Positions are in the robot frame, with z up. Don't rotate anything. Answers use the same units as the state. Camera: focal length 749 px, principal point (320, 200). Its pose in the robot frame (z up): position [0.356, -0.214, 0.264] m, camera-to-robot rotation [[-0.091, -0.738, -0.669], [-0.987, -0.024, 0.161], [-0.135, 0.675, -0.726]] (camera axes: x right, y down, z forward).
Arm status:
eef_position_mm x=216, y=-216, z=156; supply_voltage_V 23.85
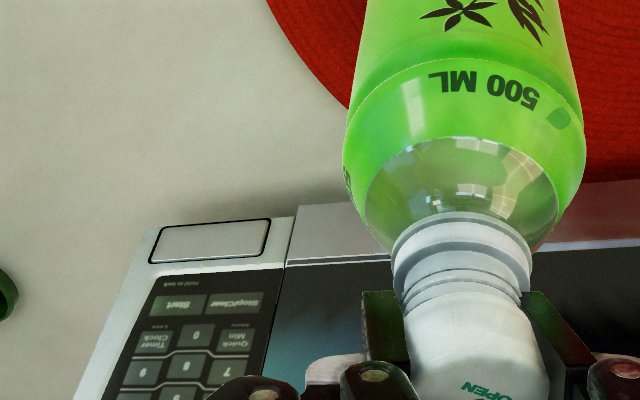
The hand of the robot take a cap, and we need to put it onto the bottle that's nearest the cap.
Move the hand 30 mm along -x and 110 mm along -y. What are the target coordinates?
x=186, y=-326, z=156
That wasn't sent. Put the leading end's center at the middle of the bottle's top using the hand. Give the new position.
x=214, y=-216, z=152
